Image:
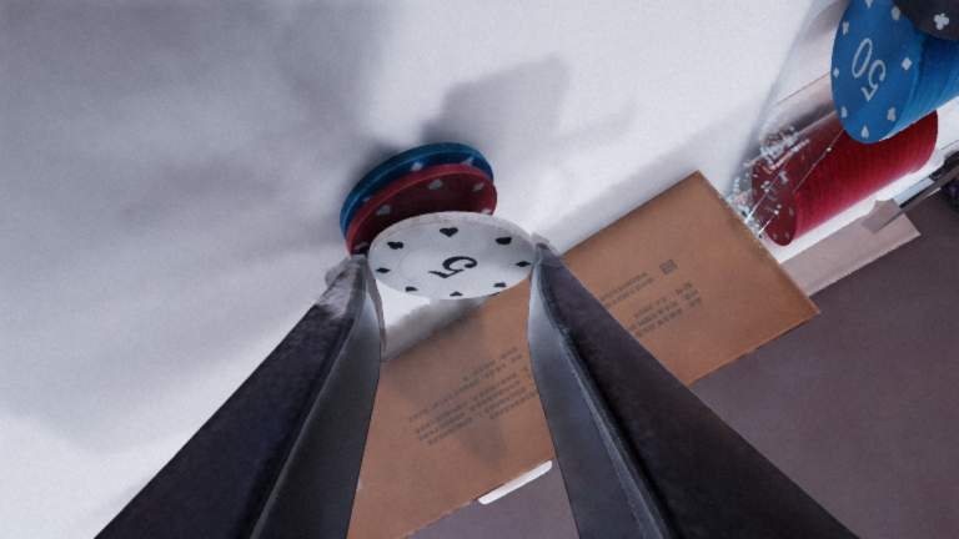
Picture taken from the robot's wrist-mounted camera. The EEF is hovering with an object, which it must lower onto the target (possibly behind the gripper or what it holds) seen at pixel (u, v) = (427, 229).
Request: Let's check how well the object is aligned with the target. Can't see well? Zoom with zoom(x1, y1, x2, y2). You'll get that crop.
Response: zoom(250, 40, 560, 350)
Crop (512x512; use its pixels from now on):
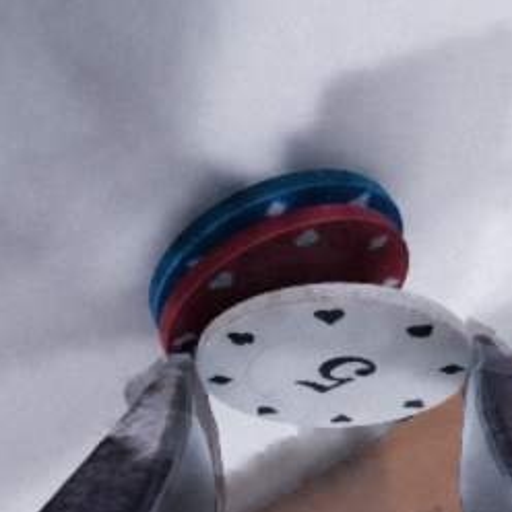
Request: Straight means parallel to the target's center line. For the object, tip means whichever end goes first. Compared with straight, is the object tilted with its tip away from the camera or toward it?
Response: It's tilted with its tip away from the camera.
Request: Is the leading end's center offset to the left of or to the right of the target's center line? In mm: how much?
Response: 2.5 mm right
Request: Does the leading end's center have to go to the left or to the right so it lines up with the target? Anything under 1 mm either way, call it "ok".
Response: left
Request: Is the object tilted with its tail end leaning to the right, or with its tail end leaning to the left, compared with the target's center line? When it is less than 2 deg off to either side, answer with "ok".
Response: left
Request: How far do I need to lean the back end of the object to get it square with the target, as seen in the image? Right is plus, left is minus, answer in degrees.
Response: 23°
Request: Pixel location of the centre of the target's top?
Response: [294, 312]
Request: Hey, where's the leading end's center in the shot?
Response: [336, 356]
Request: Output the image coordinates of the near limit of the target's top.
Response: [255, 242]
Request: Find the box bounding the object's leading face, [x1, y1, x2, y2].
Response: [197, 281, 471, 411]
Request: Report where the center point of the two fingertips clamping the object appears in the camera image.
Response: [336, 362]
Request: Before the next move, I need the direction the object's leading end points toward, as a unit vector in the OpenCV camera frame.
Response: [-0.05, -0.90, 0.44]
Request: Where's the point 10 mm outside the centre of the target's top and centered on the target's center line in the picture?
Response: [322, 366]
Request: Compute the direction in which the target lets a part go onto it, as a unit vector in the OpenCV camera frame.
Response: [-0.44, -0.81, 0.38]
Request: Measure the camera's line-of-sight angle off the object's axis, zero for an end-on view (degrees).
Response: 62
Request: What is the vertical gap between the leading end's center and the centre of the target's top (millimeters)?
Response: 9.8
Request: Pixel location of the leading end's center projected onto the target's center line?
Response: [321, 365]
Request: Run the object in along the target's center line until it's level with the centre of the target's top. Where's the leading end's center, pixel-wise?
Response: [308, 304]
